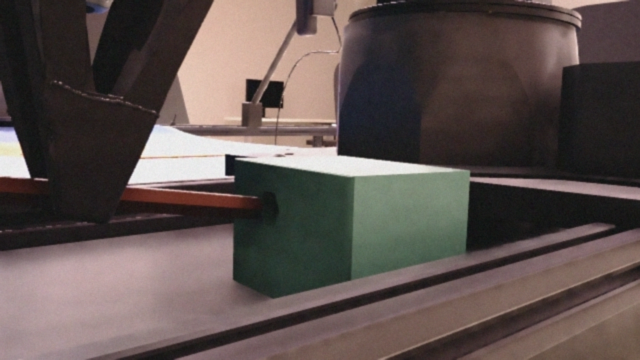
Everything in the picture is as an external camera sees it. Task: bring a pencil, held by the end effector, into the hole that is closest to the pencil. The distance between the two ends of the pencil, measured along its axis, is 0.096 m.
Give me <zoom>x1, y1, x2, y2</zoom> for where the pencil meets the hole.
<zoom>120, 130, 280, 290</zoom>
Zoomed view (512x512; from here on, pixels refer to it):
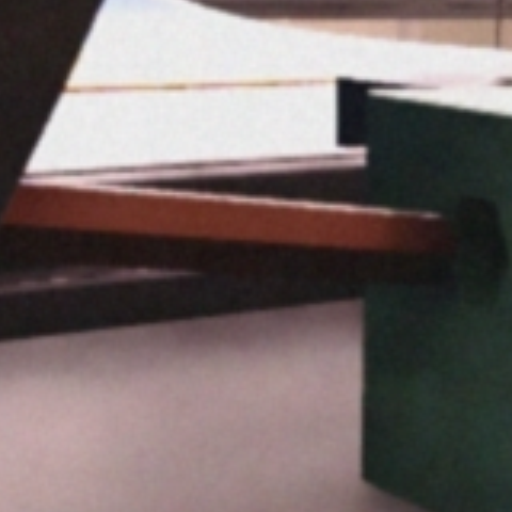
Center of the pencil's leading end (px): (437, 249)
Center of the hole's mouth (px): (477, 251)
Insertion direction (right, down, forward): [0.80, -0.04, 0.60]
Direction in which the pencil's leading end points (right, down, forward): [0.79, 0.09, 0.60]
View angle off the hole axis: 57.9°
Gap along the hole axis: 1.4 mm
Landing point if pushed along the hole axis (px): (451, 248)
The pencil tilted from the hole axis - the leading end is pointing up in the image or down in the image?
Down
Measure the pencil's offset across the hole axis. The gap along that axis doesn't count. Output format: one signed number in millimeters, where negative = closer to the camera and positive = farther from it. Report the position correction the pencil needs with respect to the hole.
-4.3
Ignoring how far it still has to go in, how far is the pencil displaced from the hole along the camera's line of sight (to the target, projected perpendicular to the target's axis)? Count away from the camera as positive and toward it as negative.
+4.3 mm
